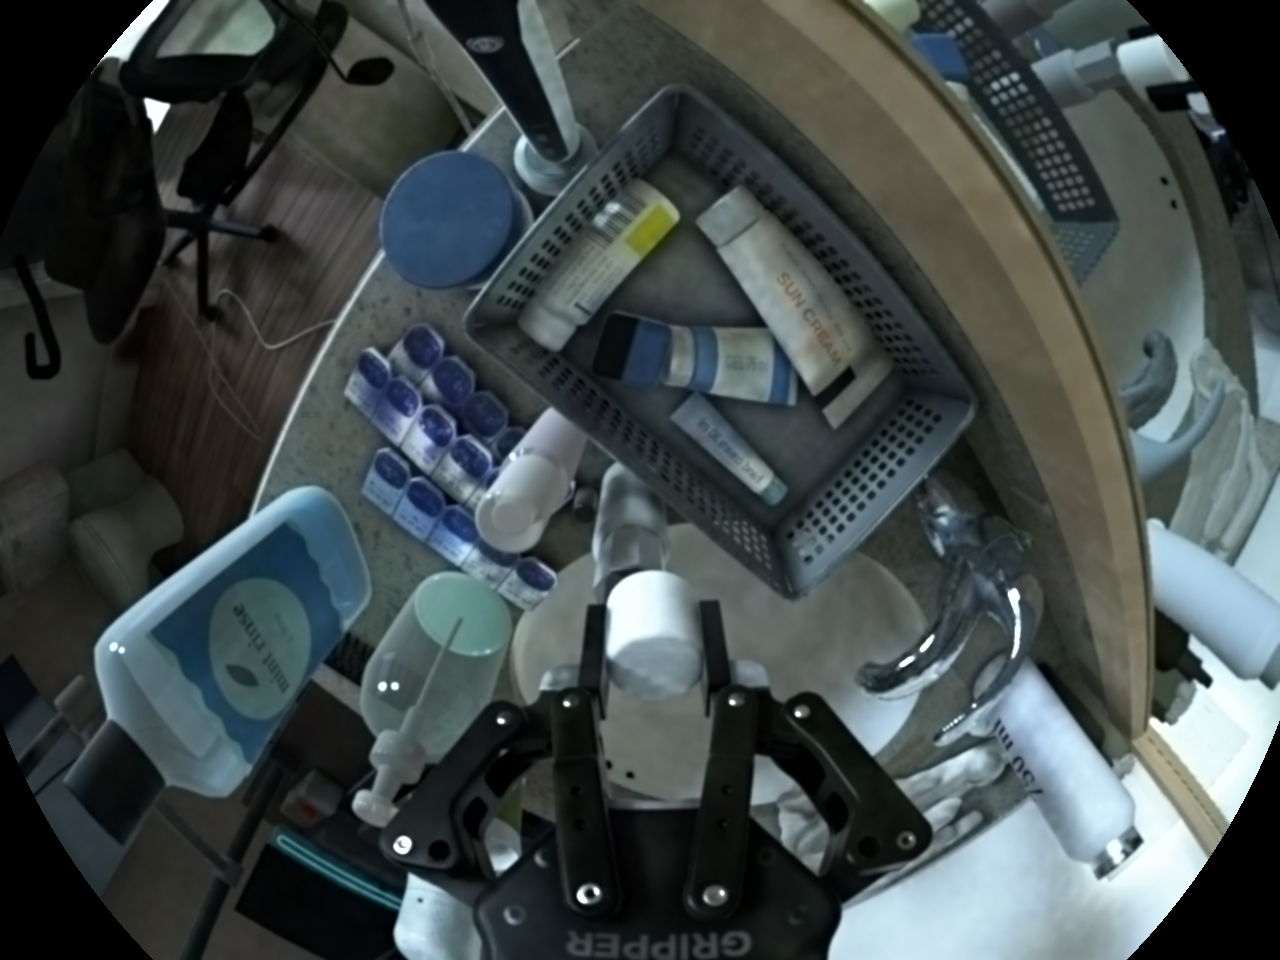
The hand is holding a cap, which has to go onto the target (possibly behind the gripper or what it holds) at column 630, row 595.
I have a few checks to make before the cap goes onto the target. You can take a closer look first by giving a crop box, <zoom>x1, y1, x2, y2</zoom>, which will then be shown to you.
<zoom>540, 530, 750, 740</zoom>
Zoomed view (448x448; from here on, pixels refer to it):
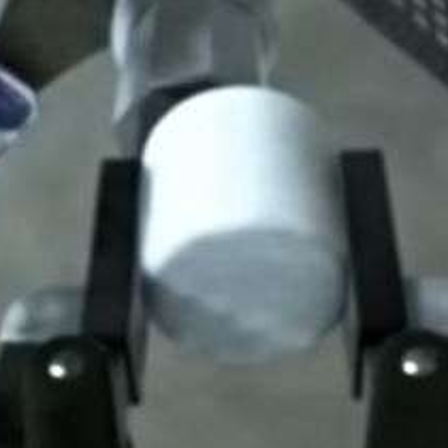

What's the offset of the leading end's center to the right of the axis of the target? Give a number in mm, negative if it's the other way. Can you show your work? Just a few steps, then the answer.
Leading end at (240, 160), target at (193, 140)
Gap along the axis ≈ 2.9 mm
Pushed straight on, it lands at (240, 151)
Its miss has a component of 46.5 px right
Scale that way ≈ 5.58 px/mm
Offset = 46.5 / 5.58 = 8.3 mm
So: 8.3

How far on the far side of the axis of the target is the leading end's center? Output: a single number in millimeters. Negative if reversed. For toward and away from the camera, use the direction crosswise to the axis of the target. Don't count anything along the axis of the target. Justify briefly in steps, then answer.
Leading end at (240, 160), target at (193, 140)
Gap along the axis ≈ 2.9 mm
Pushed straight on, it lands at (240, 151)
Its miss has a component of 12.3 px to the far side
Scale that way ≈ 4.52 px/mm
Offset = 12.3 / 4.52 = 2.7 mm
So: 2.7

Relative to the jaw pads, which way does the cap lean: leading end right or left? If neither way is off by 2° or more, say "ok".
ok

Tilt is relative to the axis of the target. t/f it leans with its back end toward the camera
false

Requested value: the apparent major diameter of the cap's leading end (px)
191 px

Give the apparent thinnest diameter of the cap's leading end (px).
147 px

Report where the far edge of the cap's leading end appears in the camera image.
(240, 230)

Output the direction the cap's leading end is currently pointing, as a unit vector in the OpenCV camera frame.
[0.00, -0.40, 0.92]

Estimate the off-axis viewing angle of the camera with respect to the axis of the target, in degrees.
35°

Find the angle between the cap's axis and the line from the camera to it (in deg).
39°

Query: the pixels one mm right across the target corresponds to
5.6

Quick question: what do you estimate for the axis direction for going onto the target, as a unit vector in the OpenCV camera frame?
[-0.01, -0.35, 0.94]

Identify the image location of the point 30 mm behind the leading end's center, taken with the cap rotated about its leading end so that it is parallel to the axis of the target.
(246, 273)
